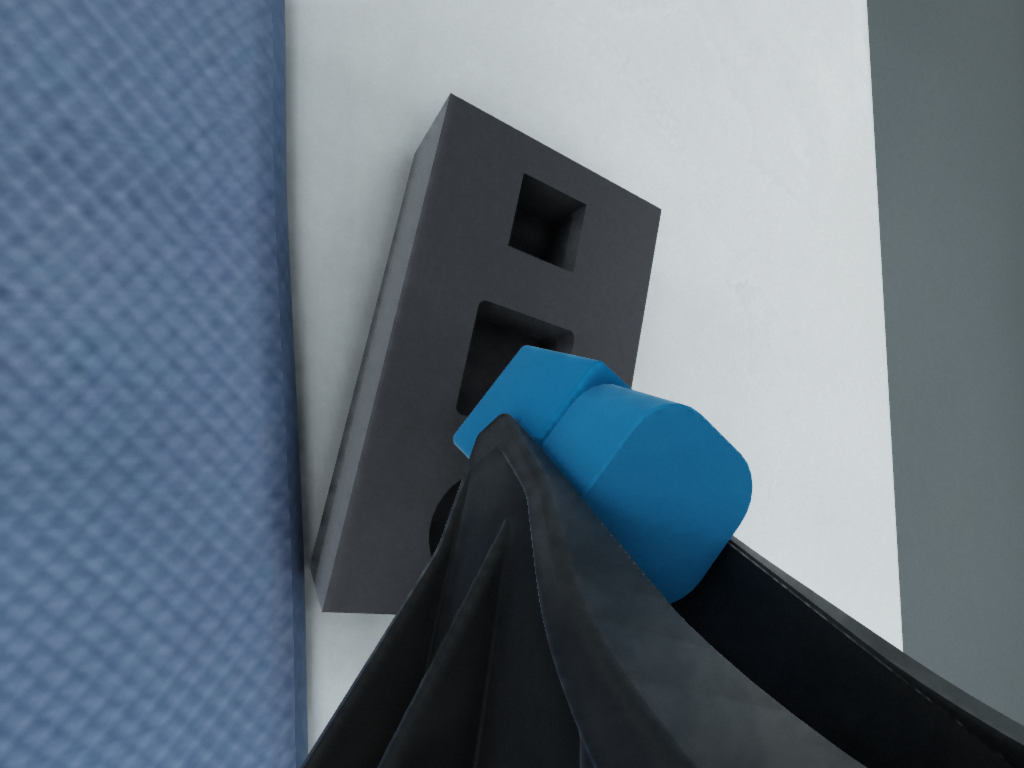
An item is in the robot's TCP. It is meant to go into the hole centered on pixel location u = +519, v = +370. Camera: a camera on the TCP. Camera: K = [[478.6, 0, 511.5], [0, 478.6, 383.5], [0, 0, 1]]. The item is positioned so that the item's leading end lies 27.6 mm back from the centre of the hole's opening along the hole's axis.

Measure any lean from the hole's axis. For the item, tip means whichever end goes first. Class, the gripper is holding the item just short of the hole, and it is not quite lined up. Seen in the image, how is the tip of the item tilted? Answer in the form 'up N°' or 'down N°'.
up 10°

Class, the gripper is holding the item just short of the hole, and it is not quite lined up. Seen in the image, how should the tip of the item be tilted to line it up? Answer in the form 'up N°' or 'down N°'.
down 10°

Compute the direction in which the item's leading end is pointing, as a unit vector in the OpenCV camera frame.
[-0.34, -0.14, 0.93]

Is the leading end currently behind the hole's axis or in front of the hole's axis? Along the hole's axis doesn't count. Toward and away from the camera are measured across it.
in front

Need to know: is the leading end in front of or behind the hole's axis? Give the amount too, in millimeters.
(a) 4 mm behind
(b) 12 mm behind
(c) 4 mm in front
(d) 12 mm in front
d

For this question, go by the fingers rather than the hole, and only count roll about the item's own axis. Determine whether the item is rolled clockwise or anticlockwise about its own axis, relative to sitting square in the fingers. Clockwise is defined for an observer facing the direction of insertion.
clockwise

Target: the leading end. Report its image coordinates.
[532, 425]

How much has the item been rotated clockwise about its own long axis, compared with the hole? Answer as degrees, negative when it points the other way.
+23

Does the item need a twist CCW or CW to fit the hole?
It needs a 23° twist CCW.

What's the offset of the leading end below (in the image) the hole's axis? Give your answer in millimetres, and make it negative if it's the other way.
+17

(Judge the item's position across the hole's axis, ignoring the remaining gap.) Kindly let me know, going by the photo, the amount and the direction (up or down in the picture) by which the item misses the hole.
Down, 17 mm

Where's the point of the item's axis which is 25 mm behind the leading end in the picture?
[574, 450]

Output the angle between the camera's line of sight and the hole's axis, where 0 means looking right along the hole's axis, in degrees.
28

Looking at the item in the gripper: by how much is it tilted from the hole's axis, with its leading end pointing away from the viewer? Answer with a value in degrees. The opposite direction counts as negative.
+7

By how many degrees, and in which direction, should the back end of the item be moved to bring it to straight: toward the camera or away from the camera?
7°, away from the camera

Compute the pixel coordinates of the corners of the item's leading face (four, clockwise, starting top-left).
[525, 341], [605, 413], [538, 505], [449, 440]

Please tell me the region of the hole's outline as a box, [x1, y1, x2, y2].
[454, 298, 575, 436]

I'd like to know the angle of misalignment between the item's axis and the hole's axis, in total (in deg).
12
